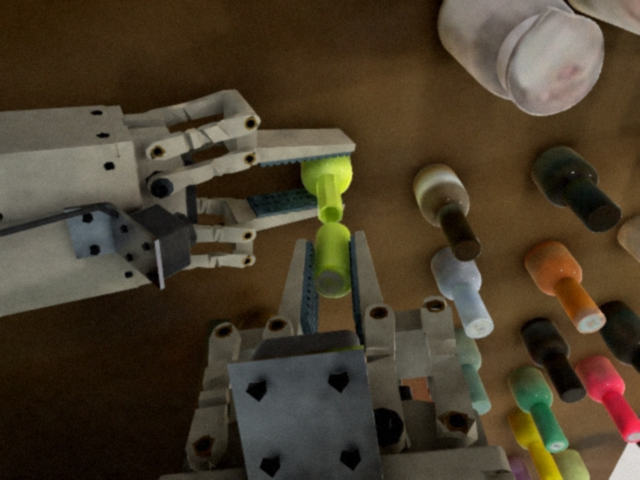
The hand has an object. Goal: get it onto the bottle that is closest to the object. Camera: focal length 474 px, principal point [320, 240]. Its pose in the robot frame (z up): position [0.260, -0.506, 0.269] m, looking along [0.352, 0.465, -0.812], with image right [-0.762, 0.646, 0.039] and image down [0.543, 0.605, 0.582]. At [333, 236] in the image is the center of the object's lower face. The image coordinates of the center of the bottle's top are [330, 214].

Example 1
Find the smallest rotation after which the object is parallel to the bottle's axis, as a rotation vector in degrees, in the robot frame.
[-5, -1, 0]
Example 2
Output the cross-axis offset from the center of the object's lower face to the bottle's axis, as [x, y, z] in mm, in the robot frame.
[-1.7, -2.9, 0.0]
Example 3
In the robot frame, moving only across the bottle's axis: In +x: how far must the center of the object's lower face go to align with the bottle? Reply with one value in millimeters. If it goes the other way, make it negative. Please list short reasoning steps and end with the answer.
Move right ≈ -0.2 mm, along [-0.83, 0.56, 0.00]
Move away from the camera ≈ -3.4 mm, along [0.56, 0.83, 0.00]
x: -0.2 × -0.83 + -3.4 × 0.56 = -1.7 mm
So: -1.7
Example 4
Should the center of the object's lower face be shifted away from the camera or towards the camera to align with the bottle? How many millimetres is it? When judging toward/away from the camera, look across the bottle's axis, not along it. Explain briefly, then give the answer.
Leading end at [333, 236], bottle at [330, 214]
Gap along the axis ≈ 14.2 mm
Pushed straight on, it lands at [331, 220]
Its miss has a component of 5.6 px away from the camera
Scale that way ≈ 1.66 px/mm
Offset = 5.6 / 1.66 = 3.4 mm
So: towards, 3.4 mm
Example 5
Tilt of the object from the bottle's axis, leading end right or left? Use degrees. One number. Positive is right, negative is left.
3
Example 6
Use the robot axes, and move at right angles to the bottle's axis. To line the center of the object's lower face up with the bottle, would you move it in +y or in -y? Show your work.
Move right ≈ -0.2 mm, along [-0.83, 0.56, 0.00]
Move away from the camera ≈ -3.4 mm, along [0.56, 0.83, 0.00]
y: -0.2 × 0.56 + -3.4 × 0.83 = -2.9 mm
So: -y
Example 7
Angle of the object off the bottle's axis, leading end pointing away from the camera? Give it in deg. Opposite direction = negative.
3
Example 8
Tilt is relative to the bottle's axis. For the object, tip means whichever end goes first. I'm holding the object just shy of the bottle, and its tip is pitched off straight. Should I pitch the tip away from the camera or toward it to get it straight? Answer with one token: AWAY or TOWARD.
TOWARD
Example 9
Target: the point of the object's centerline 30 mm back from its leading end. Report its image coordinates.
[333, 273]
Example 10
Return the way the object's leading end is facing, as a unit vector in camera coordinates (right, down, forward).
[0.02, -0.54, 0.84]
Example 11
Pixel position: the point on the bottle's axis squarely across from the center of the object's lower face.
[332, 230]
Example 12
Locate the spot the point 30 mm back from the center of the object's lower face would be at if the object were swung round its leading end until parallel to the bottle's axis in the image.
[337, 276]
